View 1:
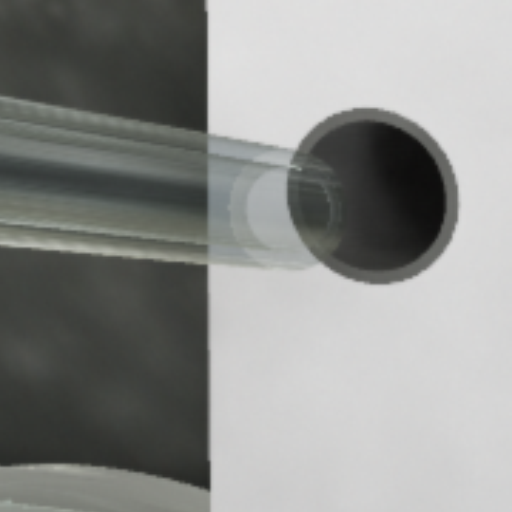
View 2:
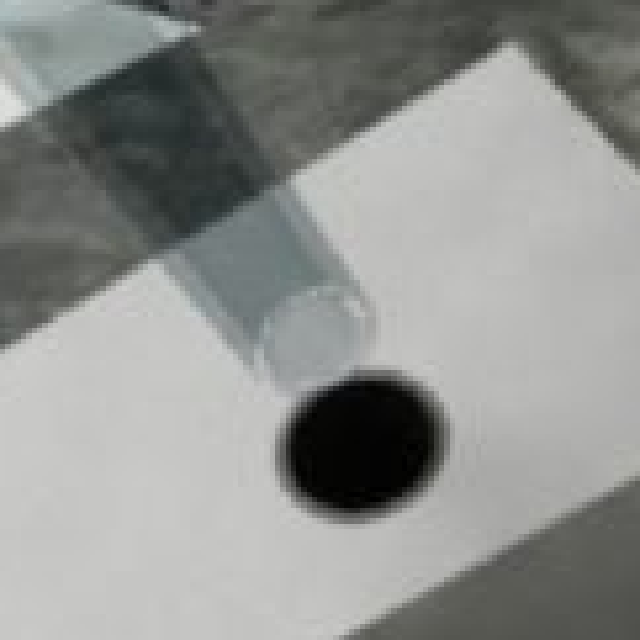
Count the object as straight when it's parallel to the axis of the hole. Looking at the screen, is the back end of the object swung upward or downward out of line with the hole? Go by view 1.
upward

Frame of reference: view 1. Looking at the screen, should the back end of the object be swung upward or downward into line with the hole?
downward

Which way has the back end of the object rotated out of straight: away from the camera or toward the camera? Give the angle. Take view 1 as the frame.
Toward the camera, 3°

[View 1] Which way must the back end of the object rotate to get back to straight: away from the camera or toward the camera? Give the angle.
Away from the camera, 3°
